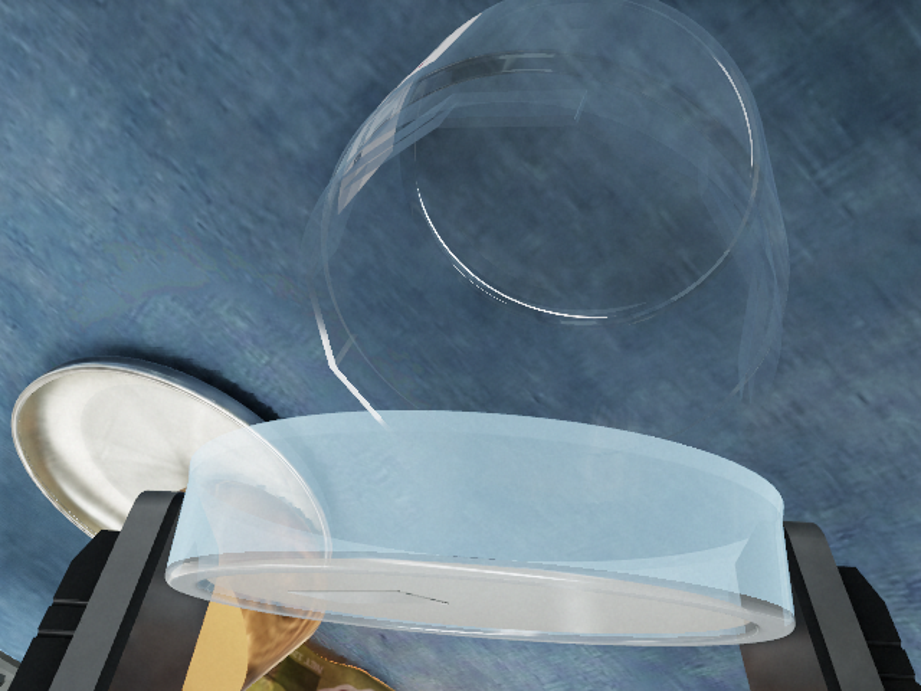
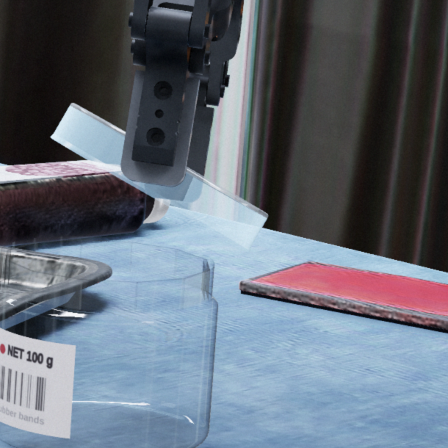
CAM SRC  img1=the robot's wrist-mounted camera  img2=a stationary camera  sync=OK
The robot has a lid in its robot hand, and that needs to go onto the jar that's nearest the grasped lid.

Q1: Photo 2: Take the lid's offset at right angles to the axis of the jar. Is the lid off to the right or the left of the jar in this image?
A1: The right
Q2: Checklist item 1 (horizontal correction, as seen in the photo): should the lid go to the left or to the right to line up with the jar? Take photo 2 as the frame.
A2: Left
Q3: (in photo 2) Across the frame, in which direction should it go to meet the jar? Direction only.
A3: left
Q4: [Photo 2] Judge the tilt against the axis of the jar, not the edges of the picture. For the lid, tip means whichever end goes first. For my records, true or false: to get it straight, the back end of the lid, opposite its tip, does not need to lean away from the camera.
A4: True
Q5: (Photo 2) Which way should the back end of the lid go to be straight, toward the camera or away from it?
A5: Toward the camera, by 8°.
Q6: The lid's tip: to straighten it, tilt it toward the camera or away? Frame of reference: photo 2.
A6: Away, by 8°.
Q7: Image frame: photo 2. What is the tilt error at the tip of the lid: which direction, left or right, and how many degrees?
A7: Left, 26°
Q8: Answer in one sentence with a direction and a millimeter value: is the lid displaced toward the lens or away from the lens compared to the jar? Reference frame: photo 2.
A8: It is displaced 1.3 mm toward the lens.
